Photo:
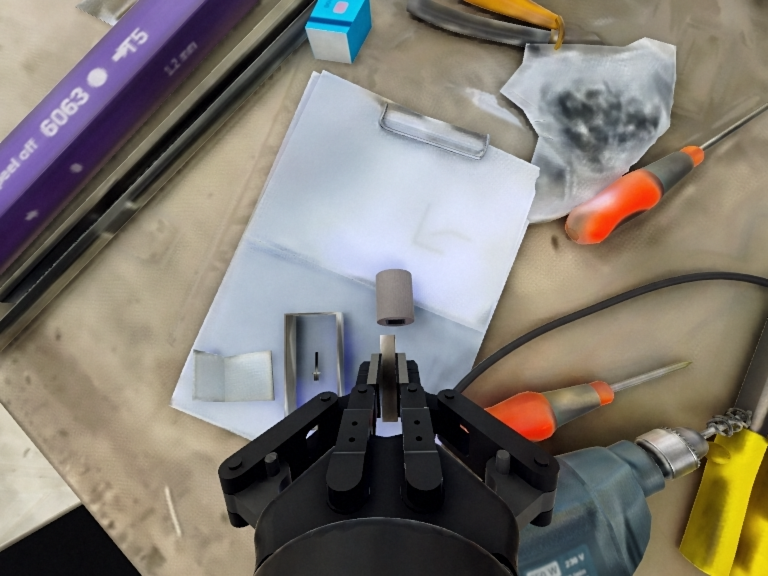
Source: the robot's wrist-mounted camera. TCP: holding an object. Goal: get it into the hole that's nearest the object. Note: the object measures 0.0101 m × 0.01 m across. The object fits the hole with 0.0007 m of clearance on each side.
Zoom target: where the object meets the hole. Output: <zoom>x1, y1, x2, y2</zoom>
<zoom>330, 290, 440, 400</zoom>
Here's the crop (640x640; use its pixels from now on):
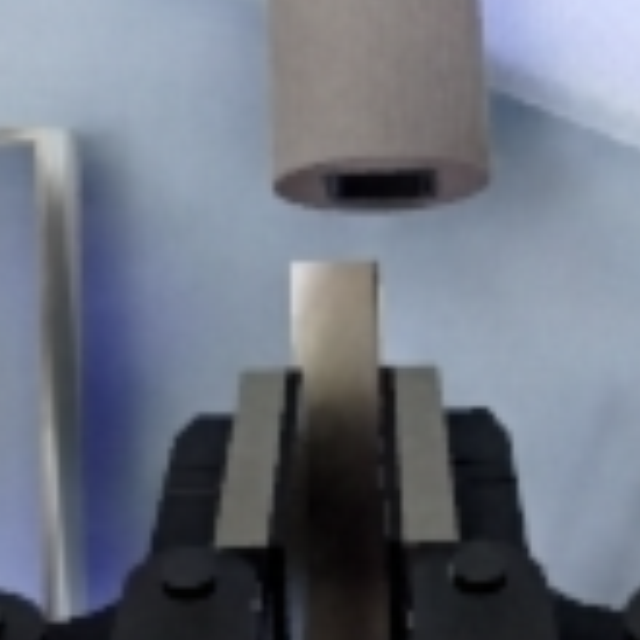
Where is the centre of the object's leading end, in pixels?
(336, 270)
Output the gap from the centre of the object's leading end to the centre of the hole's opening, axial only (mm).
11.0 mm
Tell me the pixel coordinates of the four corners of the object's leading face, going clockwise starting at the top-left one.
(291, 263), (376, 259), (380, 276), (299, 280)
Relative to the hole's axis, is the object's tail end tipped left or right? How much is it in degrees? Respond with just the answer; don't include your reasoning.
0 degrees
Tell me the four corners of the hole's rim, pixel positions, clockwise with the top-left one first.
(333, 175), (427, 170), (428, 195), (338, 199)
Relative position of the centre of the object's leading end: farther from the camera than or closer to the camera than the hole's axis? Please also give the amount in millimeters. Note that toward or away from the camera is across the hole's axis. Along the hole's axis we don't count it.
Unclear from this view: somewhere between 8.0 mm closer and 4.0 mm farther. A closer look or another angle would help.
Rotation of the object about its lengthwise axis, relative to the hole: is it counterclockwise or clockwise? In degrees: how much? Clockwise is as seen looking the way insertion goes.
Hard to tell from this view: somewhere between 5 degrees clockwise and 27 degrees counterclockwise. A closer look or another angle would help.
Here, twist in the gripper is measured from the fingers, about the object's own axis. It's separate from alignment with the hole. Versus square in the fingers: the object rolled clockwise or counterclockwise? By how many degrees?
Can't tell exactly from this view: probably between 5 degrees clockwise and 27 degrees counterclockwise. I'd look again from closer, or from another side.
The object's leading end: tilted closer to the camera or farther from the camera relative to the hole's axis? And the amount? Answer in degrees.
closer, 1 degree
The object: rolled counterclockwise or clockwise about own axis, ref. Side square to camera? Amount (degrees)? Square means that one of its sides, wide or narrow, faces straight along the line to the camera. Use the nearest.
Can't tell exactly from this view: probably between 10 degrees clockwise and 23 degrees counterclockwise. I'd look again from closer, or from another side.
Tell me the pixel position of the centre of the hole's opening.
(381, 185)
